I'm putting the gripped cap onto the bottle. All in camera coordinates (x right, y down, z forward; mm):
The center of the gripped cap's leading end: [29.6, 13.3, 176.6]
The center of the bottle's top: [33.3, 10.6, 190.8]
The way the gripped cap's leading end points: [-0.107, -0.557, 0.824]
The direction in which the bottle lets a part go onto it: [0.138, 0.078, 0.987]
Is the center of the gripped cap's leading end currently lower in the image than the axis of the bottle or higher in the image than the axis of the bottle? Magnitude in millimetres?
Lower, 4 mm
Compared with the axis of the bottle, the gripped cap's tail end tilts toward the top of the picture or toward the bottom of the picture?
Down
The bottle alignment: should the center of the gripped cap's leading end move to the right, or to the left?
Right
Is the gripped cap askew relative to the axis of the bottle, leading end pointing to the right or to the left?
Left
